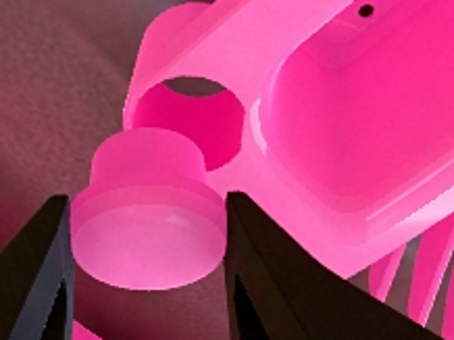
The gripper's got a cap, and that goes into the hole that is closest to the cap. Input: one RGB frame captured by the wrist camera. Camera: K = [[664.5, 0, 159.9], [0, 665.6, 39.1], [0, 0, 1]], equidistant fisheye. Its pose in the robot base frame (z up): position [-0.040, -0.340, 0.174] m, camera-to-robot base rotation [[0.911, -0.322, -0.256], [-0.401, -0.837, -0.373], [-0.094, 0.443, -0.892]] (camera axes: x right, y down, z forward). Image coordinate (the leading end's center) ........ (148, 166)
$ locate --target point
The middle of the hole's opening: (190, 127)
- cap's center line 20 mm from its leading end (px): (148, 251)
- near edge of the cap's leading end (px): (154, 127)
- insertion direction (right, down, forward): [0.09, -0.44, 0.89]
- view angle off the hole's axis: 34.0 degrees
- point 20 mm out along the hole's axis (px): (183, 189)
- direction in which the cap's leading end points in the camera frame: [-0.02, -0.61, 0.79]
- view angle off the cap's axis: 48.4 degrees
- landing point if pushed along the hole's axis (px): (152, 140)
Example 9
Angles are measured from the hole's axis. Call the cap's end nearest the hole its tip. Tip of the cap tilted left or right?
Left
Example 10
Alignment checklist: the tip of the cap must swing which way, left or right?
right
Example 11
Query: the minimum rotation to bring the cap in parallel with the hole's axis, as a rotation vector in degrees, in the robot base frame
[-13, -1, 0]
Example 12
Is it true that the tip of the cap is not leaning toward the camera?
No
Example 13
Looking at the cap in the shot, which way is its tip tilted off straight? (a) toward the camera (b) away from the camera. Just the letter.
a
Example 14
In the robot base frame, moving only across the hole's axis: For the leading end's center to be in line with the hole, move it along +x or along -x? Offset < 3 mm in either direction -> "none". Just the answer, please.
+x
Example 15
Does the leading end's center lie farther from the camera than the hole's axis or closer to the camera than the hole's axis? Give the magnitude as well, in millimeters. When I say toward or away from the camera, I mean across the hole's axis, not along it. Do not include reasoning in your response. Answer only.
farther, 5 mm
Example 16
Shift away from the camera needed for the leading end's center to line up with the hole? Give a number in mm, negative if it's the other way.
-5
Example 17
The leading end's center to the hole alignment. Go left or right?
right
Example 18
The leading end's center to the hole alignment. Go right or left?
right
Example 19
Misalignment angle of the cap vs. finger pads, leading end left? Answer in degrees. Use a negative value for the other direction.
-1.2
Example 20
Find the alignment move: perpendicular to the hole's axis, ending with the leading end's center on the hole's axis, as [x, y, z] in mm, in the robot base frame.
[8.6, 0.5, 0.0]
